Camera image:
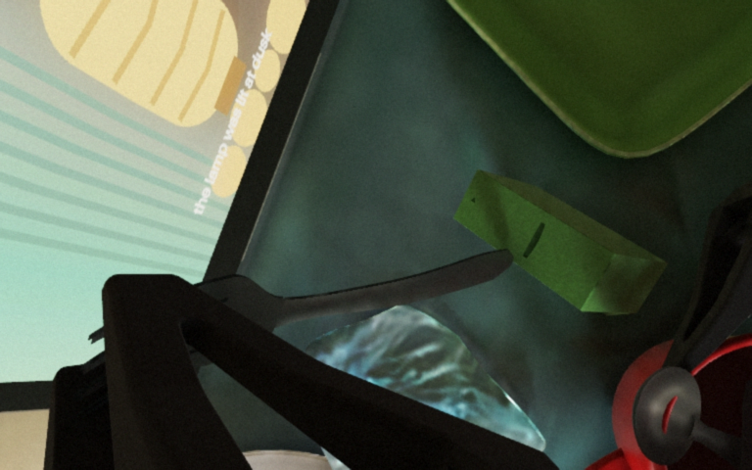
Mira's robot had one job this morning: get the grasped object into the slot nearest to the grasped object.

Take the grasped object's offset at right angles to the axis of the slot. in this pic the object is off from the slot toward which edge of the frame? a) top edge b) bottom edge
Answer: b

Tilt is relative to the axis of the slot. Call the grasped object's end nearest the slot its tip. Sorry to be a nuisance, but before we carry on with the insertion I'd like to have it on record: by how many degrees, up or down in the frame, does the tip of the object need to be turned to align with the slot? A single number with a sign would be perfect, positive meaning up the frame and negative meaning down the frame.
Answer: -7.8°

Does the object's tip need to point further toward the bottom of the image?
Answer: Yes

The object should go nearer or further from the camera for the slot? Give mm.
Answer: Nearer, 7.7 mm.

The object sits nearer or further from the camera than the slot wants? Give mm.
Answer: Further, 7.7 mm.

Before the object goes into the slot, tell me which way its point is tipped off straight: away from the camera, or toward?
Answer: Away

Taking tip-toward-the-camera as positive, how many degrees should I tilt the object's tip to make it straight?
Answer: 10.6 degrees
